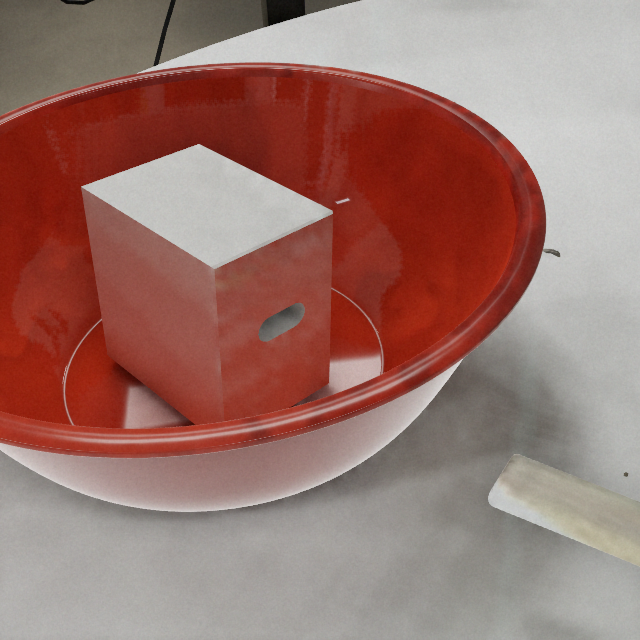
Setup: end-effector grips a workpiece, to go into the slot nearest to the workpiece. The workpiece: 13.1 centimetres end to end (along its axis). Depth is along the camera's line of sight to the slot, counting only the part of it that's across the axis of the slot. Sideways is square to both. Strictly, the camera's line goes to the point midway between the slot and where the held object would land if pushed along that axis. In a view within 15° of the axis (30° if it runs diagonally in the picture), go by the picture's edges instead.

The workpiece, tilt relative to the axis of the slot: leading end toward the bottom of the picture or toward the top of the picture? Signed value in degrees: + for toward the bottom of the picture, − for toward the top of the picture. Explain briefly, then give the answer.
Leading end at (499, 477)
20 mm back along its center line: (601, 517)
If it were straight, that would be at (589, 534)
The difference has a component of 20.9 px toward the top of the picture
At about 5.44 px/mm, that's 20.9 / 5.44 = 3.8 mm
Its back end leans asin(3.8 / 20) = 11° that way, so its leading end points toward the bottom of the picture
Final answer: 11
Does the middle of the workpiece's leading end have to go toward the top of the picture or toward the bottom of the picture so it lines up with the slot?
Up
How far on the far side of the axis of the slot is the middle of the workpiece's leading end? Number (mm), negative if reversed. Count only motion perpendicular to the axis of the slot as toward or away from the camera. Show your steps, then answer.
Leading end at (499, 477), slot at (282, 322)
Gap along the axis ≈ 65.7 mm
Pushed straight in, it lands at (274, 332)
Its miss has a component of 0.8 px nearer to the camera
Scale that way ≈ 2.56 px/mm
Offset = 0.8 / 2.56 = 0.3 mm
Final answer: -0.3
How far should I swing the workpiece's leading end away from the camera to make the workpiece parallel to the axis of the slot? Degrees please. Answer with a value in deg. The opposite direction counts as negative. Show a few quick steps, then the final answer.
If it were straight, the workpiece would be seen about 69° from end-on
It's seen about 79° from end-on
Its back end leans 79 - 69 = 10° further from the camera, so its leading end points nearer to the camera
Final answer: 10
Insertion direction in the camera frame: [-0.70, -0.42, 0.58]
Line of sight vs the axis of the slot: 53 degrees
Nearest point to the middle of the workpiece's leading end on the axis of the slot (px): (508, 464)
